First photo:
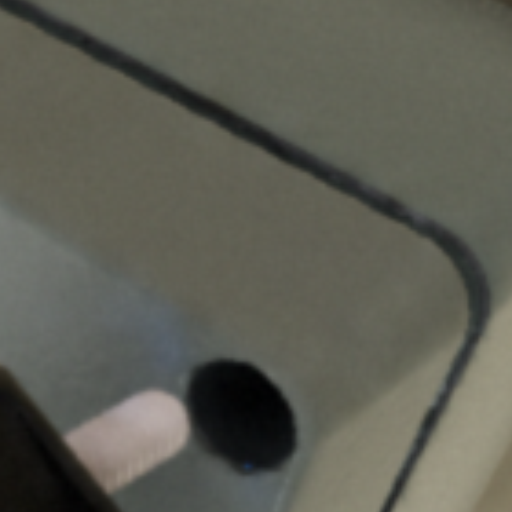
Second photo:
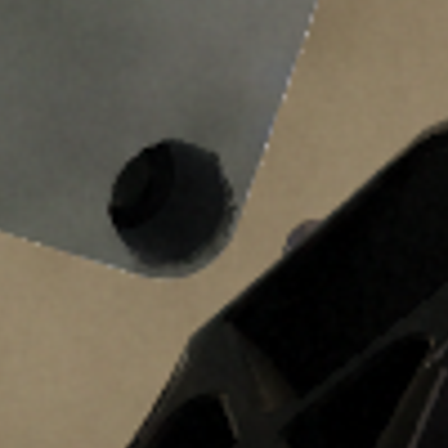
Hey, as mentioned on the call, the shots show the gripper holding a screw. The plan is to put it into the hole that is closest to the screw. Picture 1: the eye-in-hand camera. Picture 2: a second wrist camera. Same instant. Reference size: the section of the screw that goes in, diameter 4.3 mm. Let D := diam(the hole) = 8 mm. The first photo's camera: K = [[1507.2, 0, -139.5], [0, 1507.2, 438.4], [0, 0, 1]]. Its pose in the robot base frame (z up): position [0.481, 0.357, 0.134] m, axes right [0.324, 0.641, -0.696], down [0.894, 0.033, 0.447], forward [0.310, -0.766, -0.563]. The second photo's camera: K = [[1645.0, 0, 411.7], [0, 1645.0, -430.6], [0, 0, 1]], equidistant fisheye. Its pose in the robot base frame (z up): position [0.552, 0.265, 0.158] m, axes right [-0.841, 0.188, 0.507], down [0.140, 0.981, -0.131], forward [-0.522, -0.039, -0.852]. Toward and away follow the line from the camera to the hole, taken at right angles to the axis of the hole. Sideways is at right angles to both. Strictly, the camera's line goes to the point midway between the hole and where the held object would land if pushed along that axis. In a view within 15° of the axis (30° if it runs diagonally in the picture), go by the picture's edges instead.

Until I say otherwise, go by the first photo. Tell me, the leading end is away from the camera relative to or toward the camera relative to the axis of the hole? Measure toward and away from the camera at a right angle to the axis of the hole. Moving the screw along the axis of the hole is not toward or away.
toward
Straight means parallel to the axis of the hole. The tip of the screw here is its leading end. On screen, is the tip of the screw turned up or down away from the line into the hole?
down
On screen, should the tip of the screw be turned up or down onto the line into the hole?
up
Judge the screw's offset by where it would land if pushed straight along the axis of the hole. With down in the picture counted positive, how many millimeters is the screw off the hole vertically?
-2.7 mm
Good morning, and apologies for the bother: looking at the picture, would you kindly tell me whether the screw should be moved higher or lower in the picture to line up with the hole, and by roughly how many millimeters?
Lower, by 2.7 mm
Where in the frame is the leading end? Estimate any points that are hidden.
x=167, y=417
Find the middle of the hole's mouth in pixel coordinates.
x=237, y=417
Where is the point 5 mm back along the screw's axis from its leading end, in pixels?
x=112, y=449
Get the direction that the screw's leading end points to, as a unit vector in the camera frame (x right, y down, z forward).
[0.74, -0.38, 0.55]
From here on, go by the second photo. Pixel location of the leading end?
x=307, y=249
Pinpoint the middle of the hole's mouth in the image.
x=172, y=203
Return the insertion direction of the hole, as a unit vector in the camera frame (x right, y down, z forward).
[-0.51, 0.13, 0.85]
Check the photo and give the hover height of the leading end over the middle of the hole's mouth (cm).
0.92 cm
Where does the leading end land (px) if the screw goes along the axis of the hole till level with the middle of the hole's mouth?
x=243, y=217
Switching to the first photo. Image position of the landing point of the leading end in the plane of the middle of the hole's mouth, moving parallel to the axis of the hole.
x=252, y=353
